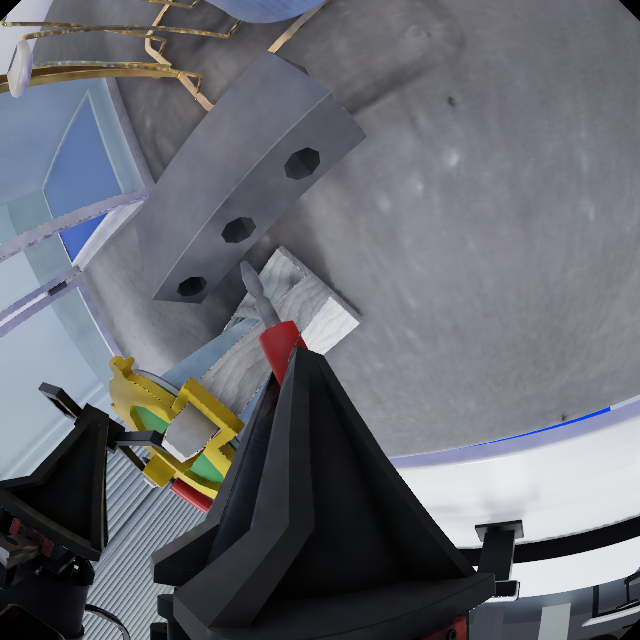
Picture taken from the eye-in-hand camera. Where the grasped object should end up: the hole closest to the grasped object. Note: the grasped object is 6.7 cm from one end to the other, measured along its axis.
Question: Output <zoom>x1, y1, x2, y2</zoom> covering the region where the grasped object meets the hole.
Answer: <zoom>160, 200, 370, 410</zoom>
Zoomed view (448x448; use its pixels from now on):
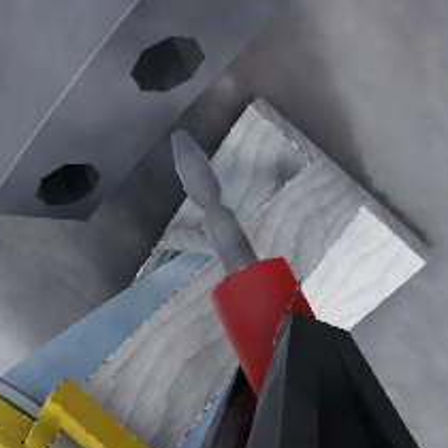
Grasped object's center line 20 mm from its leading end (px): (219, 220)
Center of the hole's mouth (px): (168, 65)
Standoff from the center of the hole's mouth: 18.4 mm

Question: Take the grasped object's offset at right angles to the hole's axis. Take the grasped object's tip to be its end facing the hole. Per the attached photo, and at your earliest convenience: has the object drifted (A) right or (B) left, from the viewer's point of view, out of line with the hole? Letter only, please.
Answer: B

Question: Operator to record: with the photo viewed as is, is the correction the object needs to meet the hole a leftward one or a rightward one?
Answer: Rightward
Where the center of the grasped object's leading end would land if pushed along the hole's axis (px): (146, 66)
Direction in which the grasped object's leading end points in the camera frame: [-0.47, -0.83, 0.29]

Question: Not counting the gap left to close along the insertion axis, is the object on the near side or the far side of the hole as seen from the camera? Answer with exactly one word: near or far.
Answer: near

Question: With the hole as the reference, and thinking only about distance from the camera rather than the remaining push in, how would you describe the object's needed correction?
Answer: Further from the camera
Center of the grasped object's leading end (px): (177, 133)
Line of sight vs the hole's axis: 49.7 degrees
